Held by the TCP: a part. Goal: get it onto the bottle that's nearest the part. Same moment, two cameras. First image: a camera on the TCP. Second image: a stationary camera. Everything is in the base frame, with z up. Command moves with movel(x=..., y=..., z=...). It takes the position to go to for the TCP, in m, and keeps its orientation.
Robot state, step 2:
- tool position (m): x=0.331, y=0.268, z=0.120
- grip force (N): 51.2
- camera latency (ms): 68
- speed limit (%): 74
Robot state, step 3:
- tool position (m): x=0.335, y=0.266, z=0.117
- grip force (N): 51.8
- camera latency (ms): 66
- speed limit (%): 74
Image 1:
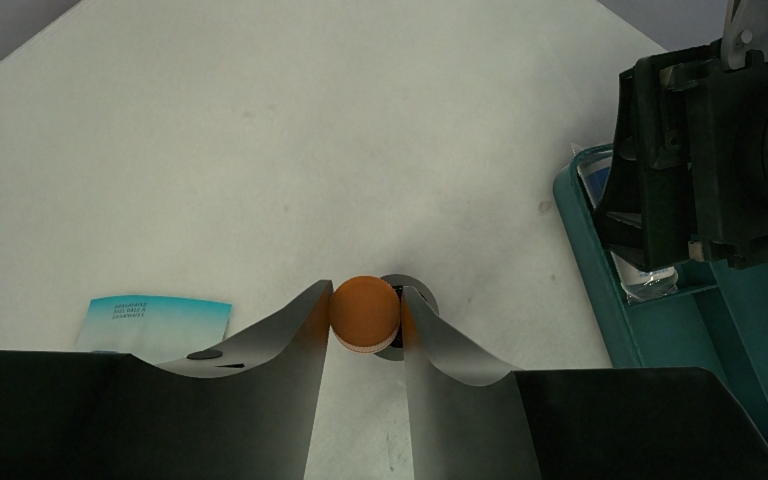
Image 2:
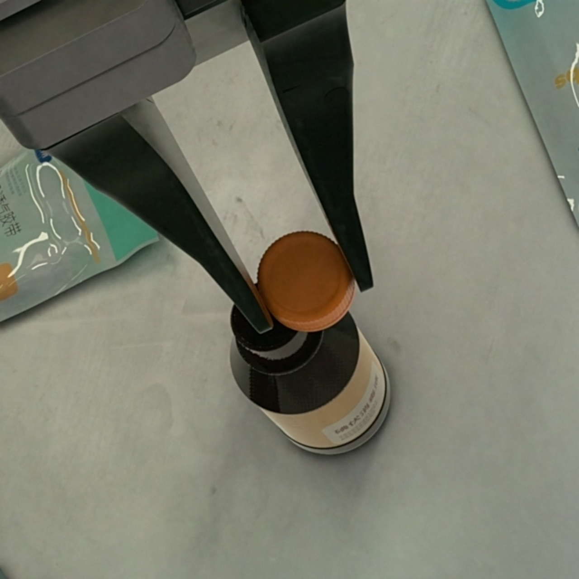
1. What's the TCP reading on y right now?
0.266 m
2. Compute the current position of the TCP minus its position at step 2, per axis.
x=0.004, y=-0.002, z=-0.003
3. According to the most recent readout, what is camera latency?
66 ms
